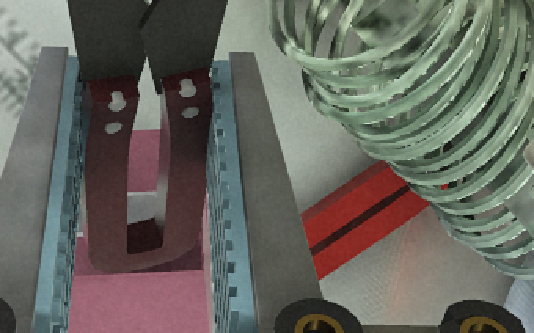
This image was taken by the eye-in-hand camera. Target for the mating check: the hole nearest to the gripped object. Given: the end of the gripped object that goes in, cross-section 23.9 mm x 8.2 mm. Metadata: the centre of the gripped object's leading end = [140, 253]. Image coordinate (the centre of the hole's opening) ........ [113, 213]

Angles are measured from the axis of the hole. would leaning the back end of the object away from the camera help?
yes

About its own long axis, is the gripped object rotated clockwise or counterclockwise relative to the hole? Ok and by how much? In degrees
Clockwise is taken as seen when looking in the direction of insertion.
Counterclockwise, 13°

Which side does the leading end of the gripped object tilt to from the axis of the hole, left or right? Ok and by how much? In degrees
Left, 5°

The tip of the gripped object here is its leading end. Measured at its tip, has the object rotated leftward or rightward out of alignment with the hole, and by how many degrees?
Leftward, 5°

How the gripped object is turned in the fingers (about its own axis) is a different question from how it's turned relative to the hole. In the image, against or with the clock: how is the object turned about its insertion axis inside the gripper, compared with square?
against the clock

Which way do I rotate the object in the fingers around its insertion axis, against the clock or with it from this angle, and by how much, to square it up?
With the clock, 14°

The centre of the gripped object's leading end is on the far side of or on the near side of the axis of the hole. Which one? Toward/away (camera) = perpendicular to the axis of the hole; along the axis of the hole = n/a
Near side
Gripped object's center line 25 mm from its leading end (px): [142, 198]
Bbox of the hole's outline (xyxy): [58, 193, 167, 233]
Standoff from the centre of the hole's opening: 4.0 mm
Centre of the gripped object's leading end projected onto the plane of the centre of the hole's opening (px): [141, 262]
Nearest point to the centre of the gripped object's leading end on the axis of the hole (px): [111, 204]
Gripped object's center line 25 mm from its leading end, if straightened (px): [128, 189]
